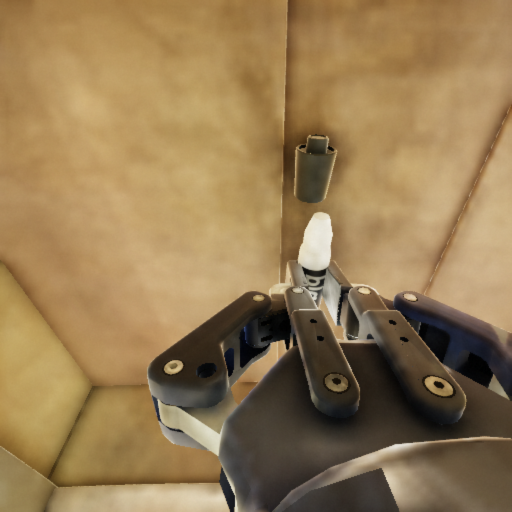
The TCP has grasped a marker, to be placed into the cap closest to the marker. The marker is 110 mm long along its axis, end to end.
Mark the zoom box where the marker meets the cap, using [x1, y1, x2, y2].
[250, 160, 400, 310]
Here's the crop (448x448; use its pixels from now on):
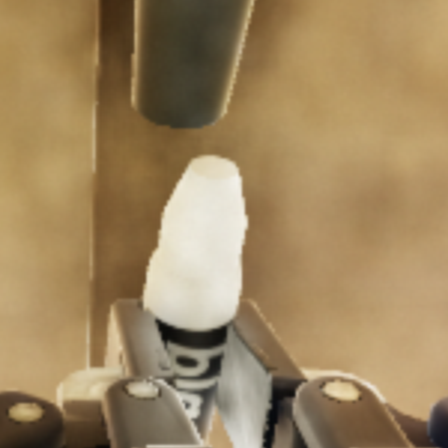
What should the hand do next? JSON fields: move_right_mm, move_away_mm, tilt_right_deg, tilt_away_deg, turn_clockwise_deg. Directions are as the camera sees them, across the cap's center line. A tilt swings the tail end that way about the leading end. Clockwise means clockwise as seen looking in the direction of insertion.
{"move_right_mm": -7.3, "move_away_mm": 2.7, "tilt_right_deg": 0, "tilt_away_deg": 0, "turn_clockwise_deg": 0}
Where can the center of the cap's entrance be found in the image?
[178, 107]
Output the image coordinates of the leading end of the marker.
[213, 167]
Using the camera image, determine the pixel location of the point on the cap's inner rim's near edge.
[174, 126]
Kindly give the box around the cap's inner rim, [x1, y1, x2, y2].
[134, 89, 223, 126]
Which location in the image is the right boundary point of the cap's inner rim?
[223, 112]
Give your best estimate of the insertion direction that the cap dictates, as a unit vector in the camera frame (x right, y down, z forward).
[0.02, -0.80, -0.60]
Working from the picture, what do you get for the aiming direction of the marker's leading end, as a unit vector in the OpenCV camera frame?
[0.02, -0.80, -0.61]
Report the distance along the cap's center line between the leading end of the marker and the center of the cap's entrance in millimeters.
9 mm
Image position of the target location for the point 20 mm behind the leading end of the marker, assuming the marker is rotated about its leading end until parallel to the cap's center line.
[196, 264]
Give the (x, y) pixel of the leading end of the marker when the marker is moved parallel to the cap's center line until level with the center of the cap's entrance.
[222, 119]
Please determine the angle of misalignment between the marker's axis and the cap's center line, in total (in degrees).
0.5
